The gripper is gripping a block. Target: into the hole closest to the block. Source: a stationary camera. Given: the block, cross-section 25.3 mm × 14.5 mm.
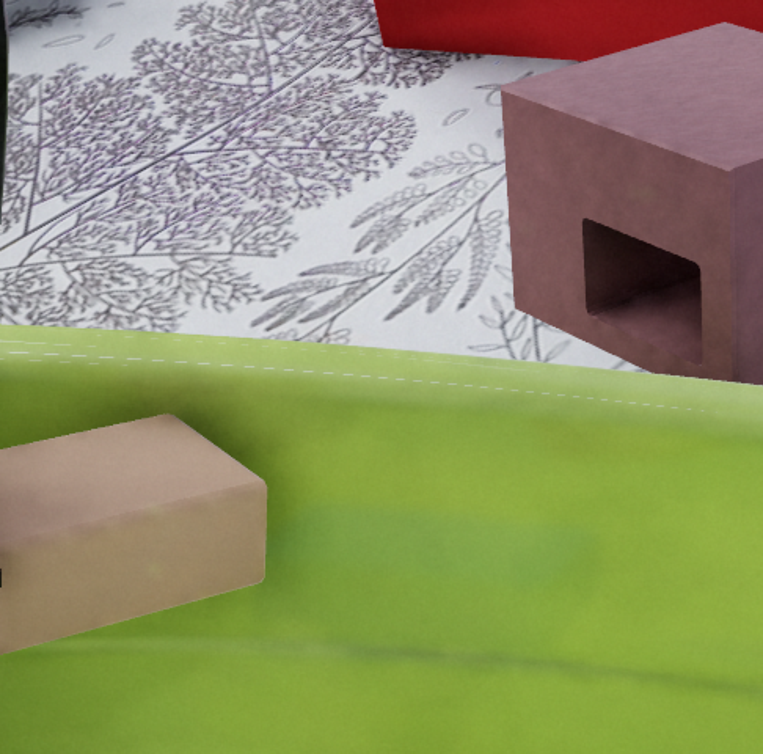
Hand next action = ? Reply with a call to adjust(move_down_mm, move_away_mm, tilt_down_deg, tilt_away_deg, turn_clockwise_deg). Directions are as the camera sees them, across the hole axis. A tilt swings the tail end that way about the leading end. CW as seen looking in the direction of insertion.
adjust(-6.1, 0.0, 6, 4, -2)
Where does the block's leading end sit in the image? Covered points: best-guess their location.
[218, 495]
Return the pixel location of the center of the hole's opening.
[641, 290]
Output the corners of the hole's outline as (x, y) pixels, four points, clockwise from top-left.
[581, 216], [700, 264], [702, 367], [586, 314]
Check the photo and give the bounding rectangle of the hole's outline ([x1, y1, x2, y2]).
[581, 216, 702, 367]
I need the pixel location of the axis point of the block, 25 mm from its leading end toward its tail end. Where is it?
[41, 538]
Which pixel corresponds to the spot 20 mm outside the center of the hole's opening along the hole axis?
[536, 328]
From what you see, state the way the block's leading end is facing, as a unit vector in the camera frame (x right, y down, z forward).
[0.77, -0.18, 0.61]
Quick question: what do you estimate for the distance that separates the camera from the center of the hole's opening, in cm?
32.3 cm
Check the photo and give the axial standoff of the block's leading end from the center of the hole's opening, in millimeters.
75.4 mm
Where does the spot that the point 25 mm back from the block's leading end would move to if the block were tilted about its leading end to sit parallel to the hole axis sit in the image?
[43, 561]
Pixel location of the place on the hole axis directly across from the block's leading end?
[202, 451]
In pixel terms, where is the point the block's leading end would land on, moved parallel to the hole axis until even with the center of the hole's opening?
[655, 328]
